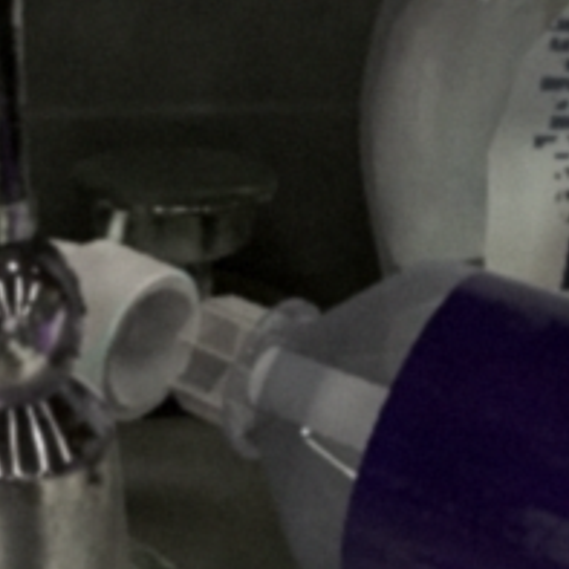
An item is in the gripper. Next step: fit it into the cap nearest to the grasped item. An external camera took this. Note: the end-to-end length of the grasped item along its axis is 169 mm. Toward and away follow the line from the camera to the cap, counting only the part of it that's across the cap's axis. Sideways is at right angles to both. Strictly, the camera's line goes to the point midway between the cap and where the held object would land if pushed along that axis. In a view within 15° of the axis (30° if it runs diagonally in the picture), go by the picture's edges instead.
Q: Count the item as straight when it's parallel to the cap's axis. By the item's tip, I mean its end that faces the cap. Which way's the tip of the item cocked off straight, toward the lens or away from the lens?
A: Away

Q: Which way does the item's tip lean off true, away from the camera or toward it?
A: Away

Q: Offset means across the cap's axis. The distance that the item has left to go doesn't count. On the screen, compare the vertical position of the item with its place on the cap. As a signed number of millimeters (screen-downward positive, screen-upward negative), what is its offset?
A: -3.0 mm
